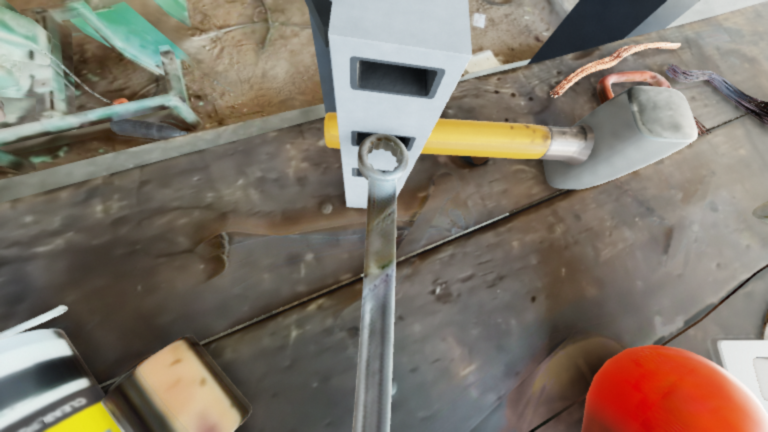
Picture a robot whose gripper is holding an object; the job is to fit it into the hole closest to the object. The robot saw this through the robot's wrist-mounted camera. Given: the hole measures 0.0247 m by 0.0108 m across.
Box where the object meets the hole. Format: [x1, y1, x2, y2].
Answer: [290, 90, 560, 360]
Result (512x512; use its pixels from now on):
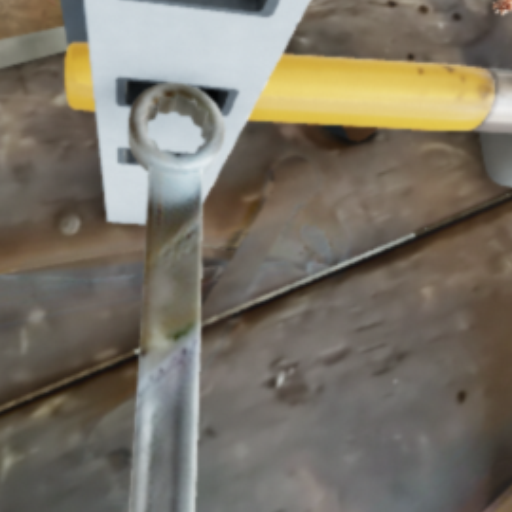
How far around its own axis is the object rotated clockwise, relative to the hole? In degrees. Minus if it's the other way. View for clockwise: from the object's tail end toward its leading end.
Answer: 1
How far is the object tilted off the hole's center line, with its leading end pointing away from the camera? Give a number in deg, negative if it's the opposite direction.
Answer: 1
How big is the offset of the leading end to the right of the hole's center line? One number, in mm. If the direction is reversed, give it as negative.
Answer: 0
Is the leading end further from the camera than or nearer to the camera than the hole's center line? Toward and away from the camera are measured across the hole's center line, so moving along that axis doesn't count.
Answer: Nearer
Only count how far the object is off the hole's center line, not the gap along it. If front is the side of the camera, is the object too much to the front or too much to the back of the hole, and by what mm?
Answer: Too much to the front, 4 mm.
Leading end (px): (176,91)
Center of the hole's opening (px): (175,98)
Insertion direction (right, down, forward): [0.04, -0.97, 0.26]
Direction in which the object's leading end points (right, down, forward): [0.05, -0.96, 0.28]
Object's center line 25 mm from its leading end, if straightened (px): (172,188)
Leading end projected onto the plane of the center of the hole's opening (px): (176,89)
